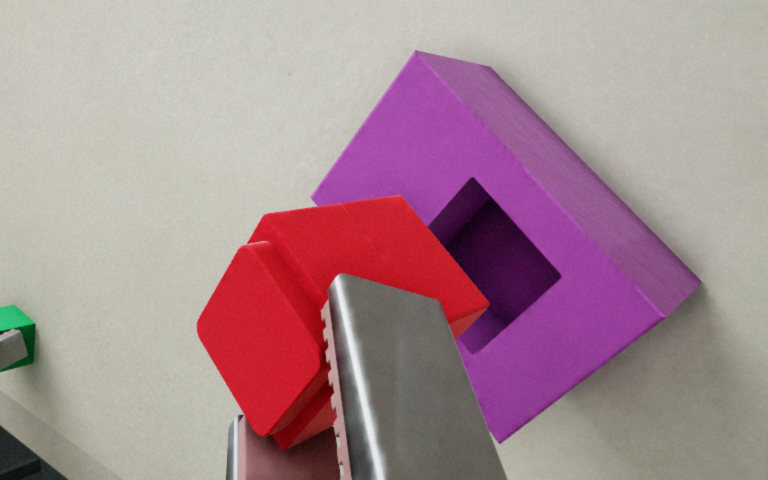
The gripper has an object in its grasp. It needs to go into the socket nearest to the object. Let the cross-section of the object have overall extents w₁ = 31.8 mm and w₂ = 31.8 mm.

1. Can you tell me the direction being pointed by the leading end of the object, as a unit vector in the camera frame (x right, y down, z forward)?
[0.64, -0.14, 0.75]
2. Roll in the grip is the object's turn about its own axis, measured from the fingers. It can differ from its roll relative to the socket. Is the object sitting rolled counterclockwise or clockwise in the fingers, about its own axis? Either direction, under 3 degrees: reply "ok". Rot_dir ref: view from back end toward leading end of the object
ok
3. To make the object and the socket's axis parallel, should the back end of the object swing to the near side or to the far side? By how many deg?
Near side, 4 degrees
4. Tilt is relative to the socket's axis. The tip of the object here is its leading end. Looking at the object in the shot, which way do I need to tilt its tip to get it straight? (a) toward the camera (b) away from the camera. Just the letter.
b
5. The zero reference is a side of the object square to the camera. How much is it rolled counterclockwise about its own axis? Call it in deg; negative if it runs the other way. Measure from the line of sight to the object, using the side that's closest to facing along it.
25
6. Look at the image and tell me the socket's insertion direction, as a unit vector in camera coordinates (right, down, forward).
[0.59, -0.12, 0.80]
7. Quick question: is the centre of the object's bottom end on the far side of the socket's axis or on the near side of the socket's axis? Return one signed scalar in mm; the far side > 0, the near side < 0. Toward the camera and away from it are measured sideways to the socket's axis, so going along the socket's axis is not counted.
-0.2
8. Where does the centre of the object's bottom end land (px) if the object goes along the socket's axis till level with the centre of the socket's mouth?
(474, 269)
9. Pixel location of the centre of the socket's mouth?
(473, 268)
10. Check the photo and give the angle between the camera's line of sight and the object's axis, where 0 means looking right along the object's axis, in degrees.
41 degrees
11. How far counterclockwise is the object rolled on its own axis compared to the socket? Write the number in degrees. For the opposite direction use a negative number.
1
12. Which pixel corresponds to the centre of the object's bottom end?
(404, 292)
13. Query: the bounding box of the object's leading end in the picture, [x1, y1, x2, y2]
[334, 193, 491, 386]
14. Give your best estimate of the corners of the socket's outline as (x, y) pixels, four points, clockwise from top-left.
(472, 175), (562, 276), (473, 356), (397, 260)
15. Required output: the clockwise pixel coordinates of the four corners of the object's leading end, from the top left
(400, 193), (491, 304), (409, 386), (334, 282)
